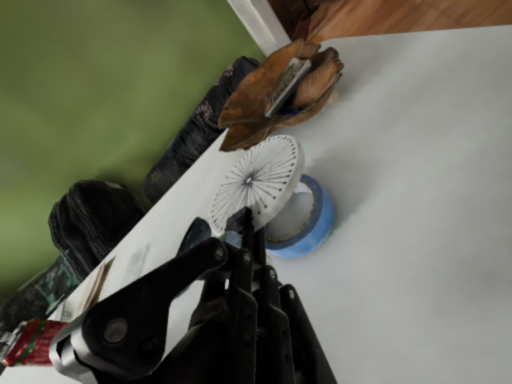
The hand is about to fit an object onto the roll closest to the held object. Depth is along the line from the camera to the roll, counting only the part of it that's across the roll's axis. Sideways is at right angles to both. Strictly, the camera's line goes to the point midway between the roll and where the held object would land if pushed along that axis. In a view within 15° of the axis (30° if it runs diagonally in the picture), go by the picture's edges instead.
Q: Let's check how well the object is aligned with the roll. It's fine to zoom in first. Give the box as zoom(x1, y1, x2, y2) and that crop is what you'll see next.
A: zoom(150, 90, 410, 350)
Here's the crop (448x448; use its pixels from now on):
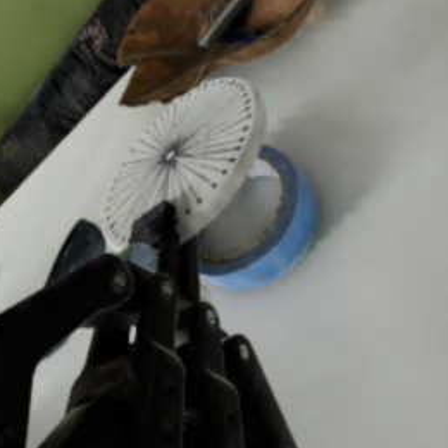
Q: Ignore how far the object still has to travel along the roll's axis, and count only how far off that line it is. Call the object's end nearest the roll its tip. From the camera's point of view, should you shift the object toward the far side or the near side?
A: The far side
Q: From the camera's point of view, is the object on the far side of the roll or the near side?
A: The near side
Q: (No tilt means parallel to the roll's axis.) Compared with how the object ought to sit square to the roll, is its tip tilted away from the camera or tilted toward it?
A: Toward it
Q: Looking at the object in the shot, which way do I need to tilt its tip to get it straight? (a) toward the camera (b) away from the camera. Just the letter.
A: b
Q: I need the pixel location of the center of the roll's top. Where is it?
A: [228, 204]
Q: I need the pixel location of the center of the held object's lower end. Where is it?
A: [180, 165]
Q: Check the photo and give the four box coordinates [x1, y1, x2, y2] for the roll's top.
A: [172, 143, 297, 275]
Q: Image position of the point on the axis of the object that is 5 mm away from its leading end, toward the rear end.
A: [173, 159]
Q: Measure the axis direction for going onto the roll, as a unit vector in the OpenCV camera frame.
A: [0.63, 0.51, 0.59]
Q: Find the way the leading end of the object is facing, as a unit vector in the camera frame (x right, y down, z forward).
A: [0.67, 0.56, 0.49]
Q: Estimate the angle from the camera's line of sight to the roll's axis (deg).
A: 46°
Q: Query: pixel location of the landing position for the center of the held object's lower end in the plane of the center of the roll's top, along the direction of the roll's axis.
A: [243, 217]
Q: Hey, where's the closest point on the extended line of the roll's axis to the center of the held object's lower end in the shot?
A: [166, 153]
